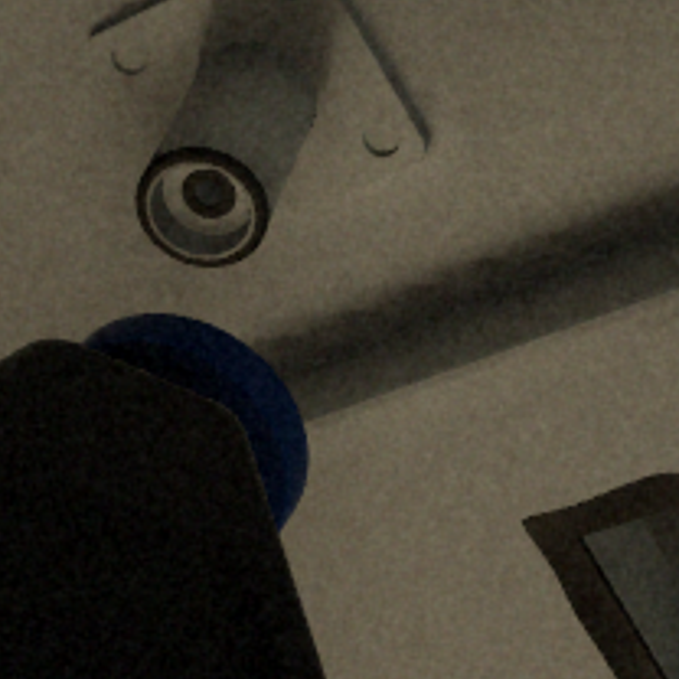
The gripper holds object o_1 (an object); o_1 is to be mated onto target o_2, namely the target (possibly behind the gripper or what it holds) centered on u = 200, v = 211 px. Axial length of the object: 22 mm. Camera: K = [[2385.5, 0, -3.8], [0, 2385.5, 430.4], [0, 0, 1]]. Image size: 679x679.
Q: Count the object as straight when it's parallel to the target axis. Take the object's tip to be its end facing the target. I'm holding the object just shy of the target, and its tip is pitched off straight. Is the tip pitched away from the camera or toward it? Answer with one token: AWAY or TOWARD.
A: AWAY
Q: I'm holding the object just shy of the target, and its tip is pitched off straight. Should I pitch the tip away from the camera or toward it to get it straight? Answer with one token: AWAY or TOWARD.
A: TOWARD
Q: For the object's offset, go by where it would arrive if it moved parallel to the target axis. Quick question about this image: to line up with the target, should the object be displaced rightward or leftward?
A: It should be displaced leftward.
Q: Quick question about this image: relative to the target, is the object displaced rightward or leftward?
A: It's displaced rightward.
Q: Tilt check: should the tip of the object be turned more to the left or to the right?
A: left
